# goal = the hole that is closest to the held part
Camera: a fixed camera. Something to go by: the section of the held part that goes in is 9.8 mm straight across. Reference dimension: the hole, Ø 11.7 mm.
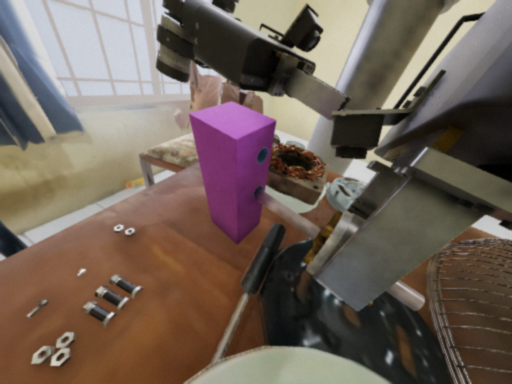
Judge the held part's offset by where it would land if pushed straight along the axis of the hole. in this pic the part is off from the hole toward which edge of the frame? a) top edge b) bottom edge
b
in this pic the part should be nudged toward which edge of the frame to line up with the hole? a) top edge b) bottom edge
a
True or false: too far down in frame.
True
